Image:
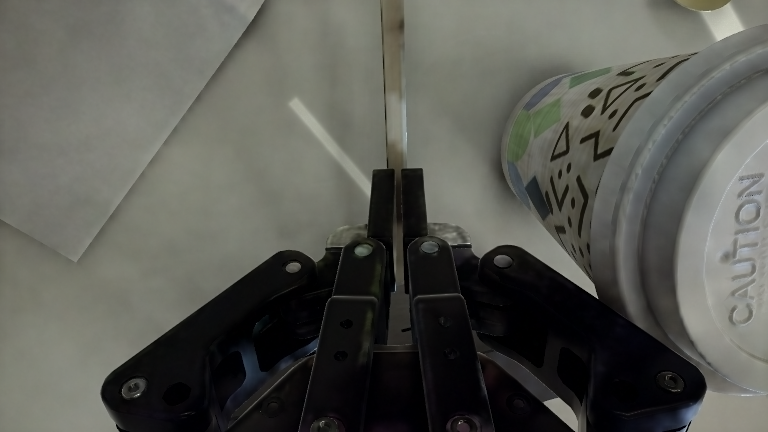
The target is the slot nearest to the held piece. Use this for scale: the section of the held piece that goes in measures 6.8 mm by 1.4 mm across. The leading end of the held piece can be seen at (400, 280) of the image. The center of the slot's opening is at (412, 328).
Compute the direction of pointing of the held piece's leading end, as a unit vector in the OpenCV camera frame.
[0.04, 0.92, 0.39]
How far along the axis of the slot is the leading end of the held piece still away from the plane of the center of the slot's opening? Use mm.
18 mm
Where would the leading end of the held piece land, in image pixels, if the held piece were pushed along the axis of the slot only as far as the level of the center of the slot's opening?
(409, 326)
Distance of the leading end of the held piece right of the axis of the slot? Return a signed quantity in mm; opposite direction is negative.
-1
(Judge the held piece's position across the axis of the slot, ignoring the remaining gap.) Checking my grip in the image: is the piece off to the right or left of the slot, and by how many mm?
Left, 1 mm
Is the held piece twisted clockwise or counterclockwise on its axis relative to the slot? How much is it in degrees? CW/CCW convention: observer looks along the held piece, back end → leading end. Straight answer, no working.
9.4° counterclockwise
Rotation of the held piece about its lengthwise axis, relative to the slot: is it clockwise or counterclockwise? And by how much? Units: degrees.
9.4° counterclockwise
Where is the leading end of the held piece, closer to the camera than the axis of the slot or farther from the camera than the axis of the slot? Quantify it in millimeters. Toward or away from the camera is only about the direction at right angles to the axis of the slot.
2 mm farther
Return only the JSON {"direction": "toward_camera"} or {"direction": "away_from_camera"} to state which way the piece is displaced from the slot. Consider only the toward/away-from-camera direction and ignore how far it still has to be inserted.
{"direction": "away_from_camera"}
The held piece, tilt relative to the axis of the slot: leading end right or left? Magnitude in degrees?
8.4° left
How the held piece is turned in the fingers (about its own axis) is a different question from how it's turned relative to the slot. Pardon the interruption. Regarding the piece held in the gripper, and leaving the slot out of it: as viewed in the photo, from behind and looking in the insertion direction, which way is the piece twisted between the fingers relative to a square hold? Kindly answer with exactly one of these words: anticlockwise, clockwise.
anticlockwise
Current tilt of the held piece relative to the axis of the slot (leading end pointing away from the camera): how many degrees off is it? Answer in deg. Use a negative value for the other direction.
+6.0
